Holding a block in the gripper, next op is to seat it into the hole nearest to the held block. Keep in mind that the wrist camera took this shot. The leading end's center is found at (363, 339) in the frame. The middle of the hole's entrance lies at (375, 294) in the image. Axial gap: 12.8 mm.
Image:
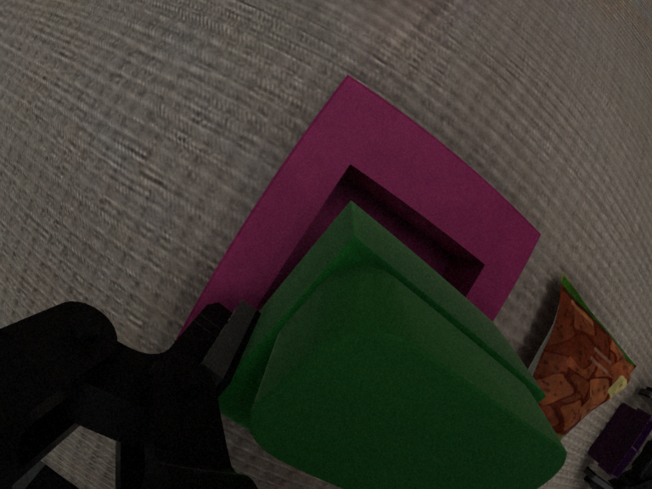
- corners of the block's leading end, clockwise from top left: (351, 199), (494, 323), (368, 430), (231, 344)
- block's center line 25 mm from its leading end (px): (366, 392)
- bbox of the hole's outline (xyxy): [246, 163, 485, 400]
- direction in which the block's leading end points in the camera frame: [0.06, -0.29, 0.96]
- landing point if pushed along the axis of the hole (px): (355, 326)

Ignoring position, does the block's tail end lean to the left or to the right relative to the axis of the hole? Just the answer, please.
left

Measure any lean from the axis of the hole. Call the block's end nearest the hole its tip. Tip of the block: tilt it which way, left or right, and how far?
10° to the left

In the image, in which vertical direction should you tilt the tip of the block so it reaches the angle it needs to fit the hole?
Down

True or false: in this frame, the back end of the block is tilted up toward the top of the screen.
False

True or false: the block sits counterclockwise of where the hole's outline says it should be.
False.

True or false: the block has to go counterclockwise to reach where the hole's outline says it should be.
True.

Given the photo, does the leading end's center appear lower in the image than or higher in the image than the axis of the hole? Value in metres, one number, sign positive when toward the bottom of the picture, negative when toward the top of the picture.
0.0114

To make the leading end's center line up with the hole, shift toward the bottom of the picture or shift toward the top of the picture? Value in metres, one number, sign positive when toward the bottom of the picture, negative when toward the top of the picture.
-0.0114
